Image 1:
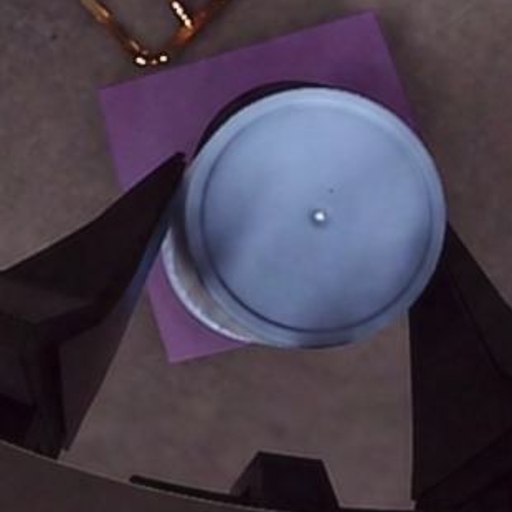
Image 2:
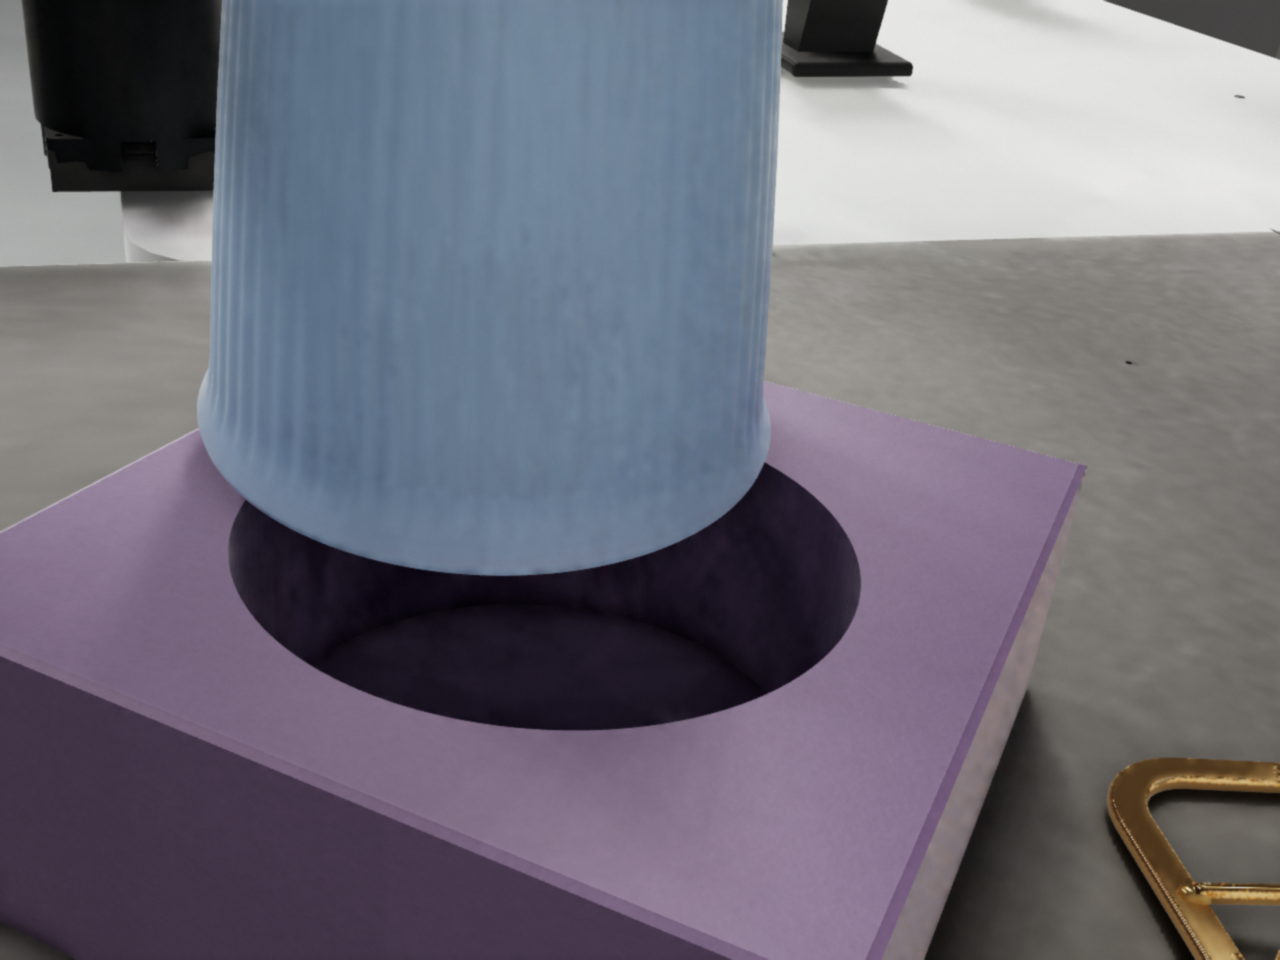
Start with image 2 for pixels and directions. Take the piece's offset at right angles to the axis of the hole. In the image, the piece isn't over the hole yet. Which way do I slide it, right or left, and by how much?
Right, 10 mm
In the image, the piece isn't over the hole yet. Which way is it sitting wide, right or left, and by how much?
Left, 10 mm
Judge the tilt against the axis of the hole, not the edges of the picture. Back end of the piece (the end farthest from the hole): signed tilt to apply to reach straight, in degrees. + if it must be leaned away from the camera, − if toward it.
6°
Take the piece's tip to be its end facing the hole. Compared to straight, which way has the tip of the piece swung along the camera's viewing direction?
Away from the camera
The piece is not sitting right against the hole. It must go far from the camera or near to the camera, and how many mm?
Near to the camera, by 24 mm.
